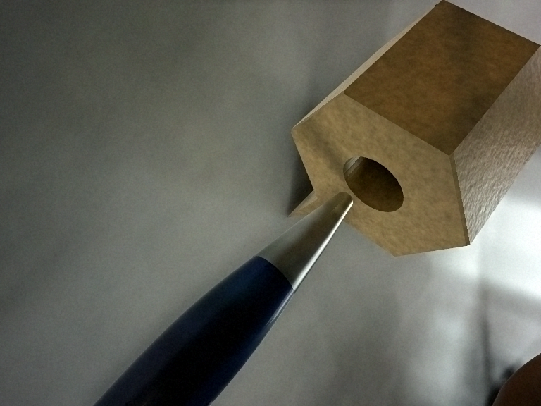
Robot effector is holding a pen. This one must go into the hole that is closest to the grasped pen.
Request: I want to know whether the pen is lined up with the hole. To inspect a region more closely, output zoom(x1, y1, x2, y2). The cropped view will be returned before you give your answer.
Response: zoom(190, 70, 480, 360)
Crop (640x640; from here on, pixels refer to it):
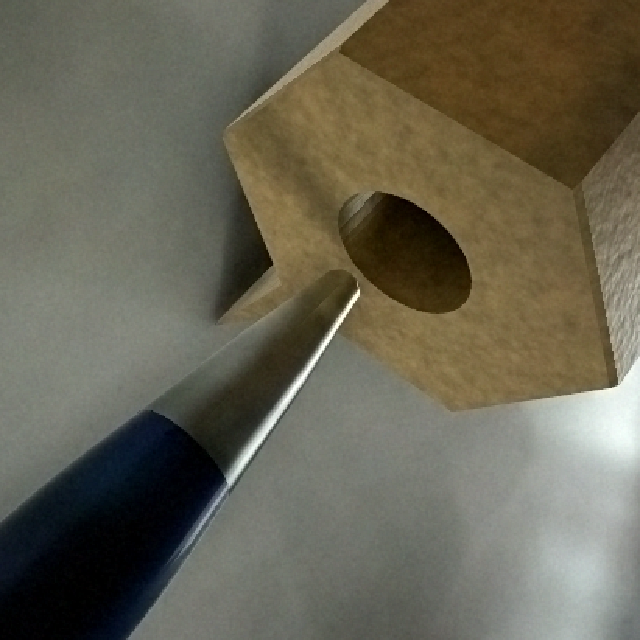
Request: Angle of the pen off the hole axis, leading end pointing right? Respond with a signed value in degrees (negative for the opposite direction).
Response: 1
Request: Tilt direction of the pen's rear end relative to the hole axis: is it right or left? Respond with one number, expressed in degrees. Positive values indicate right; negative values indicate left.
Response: -1
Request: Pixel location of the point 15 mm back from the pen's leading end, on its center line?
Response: (216, 415)
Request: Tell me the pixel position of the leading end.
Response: (347, 280)
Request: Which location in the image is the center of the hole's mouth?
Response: (402, 254)
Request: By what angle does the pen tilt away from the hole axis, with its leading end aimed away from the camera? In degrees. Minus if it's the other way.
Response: -1
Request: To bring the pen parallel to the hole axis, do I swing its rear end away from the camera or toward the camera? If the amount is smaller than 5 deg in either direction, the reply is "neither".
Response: neither
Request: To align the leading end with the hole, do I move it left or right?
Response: Right
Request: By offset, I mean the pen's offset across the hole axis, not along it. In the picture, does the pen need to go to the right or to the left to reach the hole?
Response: It needs to go to the right.
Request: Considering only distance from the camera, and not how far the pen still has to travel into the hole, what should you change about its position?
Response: Move it closer to the camera
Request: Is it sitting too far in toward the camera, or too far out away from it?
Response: Too far out away from it
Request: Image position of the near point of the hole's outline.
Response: (435, 218)
